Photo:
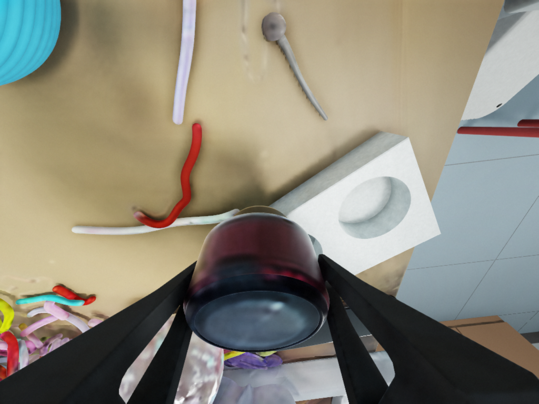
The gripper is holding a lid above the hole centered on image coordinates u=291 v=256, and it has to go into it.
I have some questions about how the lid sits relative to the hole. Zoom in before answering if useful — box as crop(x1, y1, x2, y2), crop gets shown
crop(130, 80, 420, 370)
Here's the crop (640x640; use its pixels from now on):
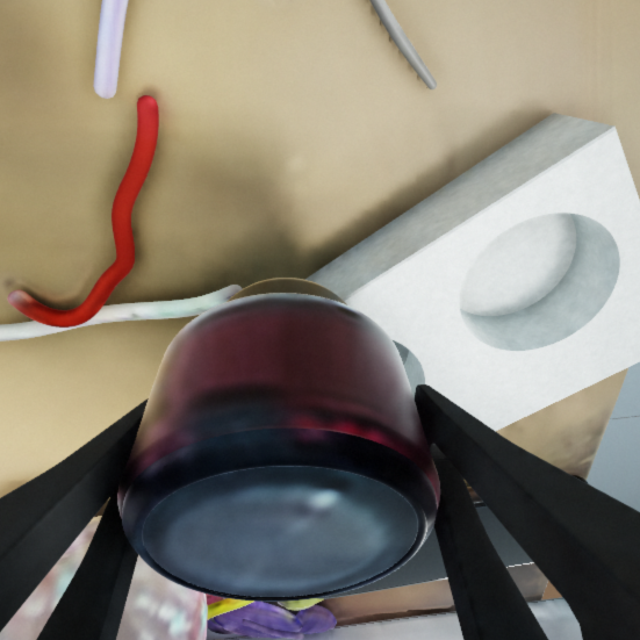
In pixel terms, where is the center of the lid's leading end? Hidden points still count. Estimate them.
[286, 331]
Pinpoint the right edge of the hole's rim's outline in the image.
[426, 382]
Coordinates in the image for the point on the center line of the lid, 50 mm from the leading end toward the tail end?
[286, 473]
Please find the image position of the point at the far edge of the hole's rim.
[359, 438]
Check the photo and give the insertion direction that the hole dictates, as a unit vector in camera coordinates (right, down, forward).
[-0.05, -0.47, 0.88]
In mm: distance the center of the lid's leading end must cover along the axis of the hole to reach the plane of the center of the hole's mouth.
4 mm
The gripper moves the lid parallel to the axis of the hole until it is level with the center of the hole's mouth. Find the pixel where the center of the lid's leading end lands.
[286, 324]
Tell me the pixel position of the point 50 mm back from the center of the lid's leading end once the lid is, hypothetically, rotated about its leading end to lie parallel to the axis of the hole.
[287, 463]
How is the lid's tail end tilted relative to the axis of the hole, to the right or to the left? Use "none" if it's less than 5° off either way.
none
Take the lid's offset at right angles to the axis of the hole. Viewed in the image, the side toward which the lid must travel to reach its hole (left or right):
Right
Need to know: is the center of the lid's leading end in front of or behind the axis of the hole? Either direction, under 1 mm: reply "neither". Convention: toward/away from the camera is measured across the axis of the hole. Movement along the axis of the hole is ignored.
In front
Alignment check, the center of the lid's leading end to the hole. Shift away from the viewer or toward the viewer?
Away
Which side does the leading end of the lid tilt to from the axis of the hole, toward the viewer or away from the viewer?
Toward
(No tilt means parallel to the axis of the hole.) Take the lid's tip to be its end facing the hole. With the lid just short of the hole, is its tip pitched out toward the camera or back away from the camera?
Out toward the camera
